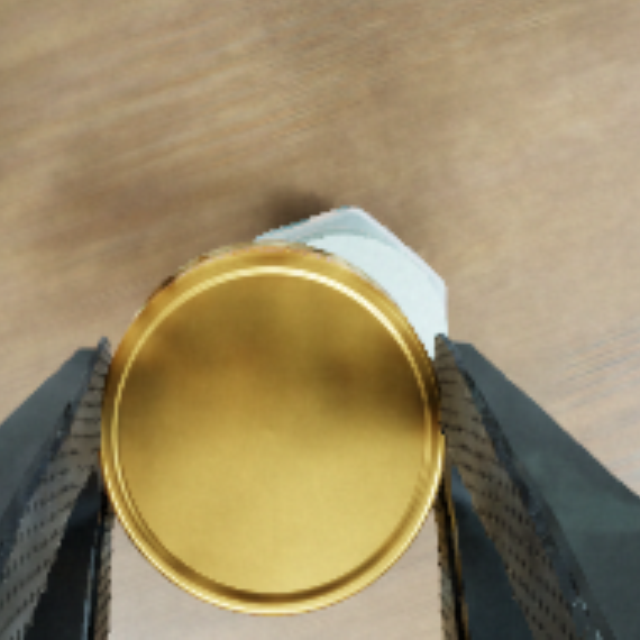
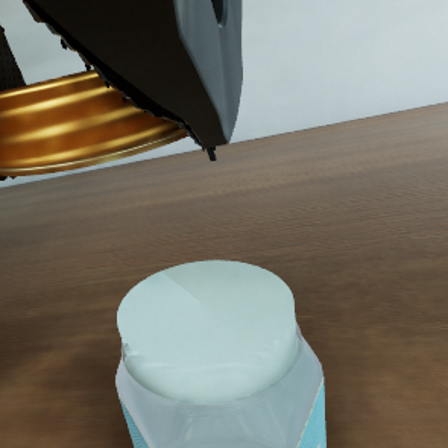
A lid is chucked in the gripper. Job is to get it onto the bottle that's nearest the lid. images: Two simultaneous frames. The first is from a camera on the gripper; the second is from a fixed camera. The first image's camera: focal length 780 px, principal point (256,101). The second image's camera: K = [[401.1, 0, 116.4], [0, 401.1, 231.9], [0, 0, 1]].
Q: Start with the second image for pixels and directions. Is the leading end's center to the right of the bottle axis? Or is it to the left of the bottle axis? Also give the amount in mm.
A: 12.2 mm left

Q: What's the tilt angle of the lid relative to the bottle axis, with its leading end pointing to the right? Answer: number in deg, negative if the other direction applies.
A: -1

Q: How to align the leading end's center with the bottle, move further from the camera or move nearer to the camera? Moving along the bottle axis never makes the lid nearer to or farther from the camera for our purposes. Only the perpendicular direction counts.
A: nearer

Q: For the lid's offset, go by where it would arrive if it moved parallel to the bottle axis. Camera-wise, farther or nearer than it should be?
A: Farther
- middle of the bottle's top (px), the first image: (346,338)
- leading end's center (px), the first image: (270,403)
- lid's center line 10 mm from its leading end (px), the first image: (271,426)
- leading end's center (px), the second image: (99,139)
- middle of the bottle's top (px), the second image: (200,302)
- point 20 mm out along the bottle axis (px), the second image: (184,209)
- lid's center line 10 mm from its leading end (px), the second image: (86,81)
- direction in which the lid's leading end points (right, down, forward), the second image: [0.21, 0.90, 0.39]
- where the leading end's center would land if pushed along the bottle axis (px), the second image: (139,303)
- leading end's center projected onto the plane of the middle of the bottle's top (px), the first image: (271,349)
